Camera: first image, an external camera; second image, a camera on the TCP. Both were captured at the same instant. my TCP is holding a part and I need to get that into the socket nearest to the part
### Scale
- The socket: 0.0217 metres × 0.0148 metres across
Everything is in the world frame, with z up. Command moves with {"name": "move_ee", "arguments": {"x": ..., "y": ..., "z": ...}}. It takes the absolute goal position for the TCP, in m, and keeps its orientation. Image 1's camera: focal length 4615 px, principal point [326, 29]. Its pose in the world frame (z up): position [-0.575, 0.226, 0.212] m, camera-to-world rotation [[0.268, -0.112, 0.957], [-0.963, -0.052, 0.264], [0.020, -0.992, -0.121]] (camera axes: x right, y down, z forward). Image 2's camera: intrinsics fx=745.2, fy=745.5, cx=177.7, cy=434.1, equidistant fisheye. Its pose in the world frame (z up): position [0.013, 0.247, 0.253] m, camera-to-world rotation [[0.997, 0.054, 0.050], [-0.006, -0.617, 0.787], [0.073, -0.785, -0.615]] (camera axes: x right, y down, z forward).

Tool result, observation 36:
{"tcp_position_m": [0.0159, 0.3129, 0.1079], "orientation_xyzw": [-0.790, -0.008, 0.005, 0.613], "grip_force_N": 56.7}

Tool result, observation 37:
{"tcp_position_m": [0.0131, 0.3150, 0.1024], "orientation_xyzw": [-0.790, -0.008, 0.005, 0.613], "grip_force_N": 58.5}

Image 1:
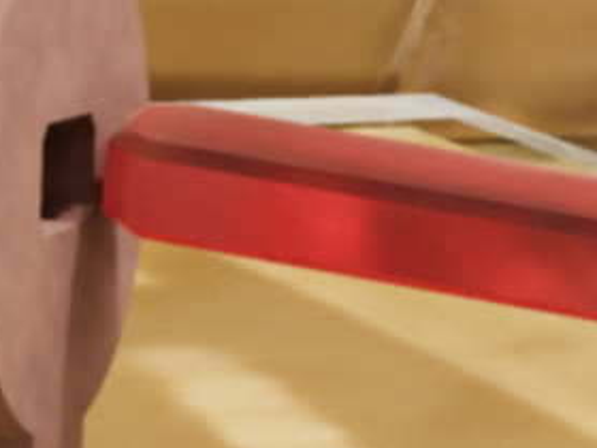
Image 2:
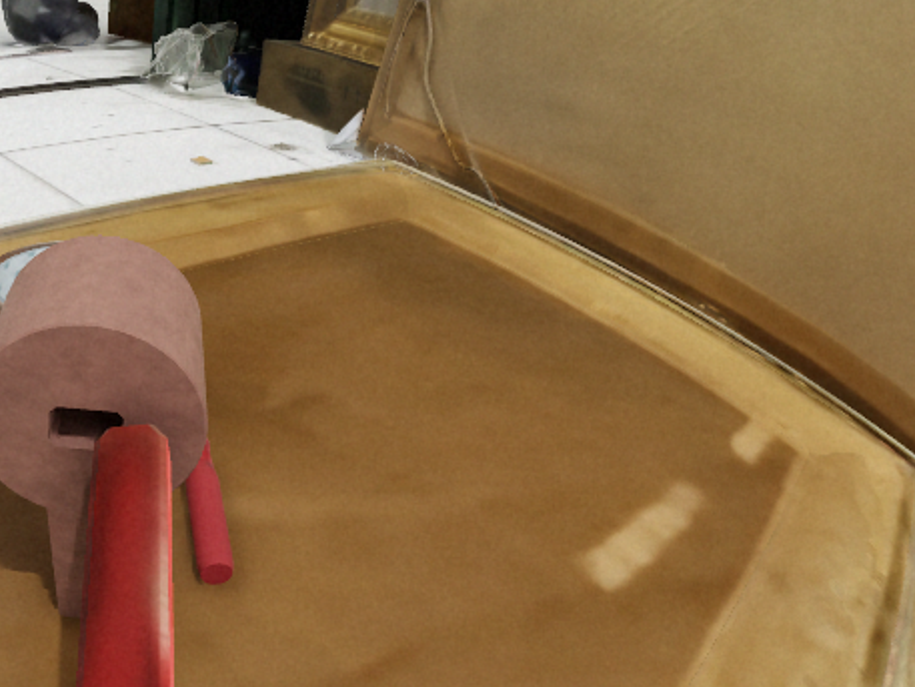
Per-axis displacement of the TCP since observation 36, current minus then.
[-0.0028, 0.0021, -0.0055]
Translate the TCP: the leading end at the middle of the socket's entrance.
{"name": "move_ee", "arguments": {"x": -0.0011, "y": 0.3173, "z": 0.1026}}
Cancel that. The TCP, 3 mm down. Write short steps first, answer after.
Now at [0.0131, 0.3150, 0.1024]
Move by [0.0000, 0.0000, -0.0030]
x: 0.0131 + 0.0000 = 0.0131
y: 0.3150 + 0.0000 = 0.3150
z: 0.1024 - 0.0030 = 0.0994
Answer: {"name": "move_ee", "arguments": {"x": 0.0131, "y": 0.3150, "z": 0.0994}}
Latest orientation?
[-0.790, -0.008, 0.005, 0.613]
